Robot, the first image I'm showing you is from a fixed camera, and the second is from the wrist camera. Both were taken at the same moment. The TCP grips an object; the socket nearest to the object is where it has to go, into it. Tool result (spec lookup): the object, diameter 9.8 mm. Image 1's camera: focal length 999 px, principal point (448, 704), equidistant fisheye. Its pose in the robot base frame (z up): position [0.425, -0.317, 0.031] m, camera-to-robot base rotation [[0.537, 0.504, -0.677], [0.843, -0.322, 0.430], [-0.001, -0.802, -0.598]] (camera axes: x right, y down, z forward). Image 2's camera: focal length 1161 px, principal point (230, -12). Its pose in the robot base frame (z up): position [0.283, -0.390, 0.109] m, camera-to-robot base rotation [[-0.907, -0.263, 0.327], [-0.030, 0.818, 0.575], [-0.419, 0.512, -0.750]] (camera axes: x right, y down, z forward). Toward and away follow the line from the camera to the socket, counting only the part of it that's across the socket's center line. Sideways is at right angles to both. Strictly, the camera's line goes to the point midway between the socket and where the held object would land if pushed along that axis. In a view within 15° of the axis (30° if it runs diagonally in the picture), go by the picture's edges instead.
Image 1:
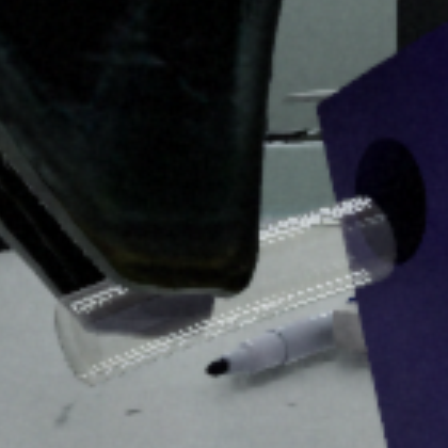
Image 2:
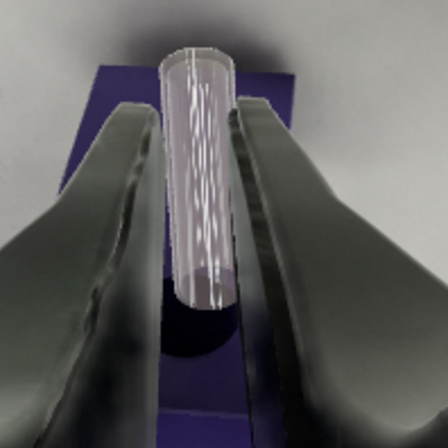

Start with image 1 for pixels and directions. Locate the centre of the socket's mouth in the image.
(388, 201)

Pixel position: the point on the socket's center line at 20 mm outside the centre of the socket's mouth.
(217, 225)

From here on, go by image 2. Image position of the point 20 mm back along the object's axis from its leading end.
(202, 163)

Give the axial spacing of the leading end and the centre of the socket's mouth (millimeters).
1.9

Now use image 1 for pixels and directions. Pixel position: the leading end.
(367, 239)

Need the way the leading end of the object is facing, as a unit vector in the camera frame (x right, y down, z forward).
[0.76, -0.48, 0.44]

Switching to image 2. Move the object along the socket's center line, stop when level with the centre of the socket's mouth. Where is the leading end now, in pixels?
(210, 295)

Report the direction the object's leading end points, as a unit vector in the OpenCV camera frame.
[0.04, 0.90, 0.43]

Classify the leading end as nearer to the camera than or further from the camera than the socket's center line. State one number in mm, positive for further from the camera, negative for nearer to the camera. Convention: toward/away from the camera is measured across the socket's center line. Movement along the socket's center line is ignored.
3.0

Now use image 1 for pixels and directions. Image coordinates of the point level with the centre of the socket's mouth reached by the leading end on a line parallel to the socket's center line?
(382, 237)

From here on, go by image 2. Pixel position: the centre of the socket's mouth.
(187, 314)

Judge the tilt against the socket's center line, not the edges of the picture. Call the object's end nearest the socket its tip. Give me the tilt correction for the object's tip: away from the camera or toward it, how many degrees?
Away from the camera, 8°

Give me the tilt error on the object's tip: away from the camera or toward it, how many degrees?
Toward the camera, 8°

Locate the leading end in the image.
(210, 285)

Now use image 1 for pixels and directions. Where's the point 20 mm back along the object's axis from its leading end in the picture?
(207, 291)

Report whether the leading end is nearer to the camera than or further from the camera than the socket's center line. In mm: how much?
2.2 mm further

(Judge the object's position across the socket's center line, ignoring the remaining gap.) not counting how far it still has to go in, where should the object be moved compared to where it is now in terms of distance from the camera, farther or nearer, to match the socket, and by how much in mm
nearer, 2.2 mm

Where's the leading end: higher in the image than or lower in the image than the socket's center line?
Lower

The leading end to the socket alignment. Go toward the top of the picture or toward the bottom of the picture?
Up
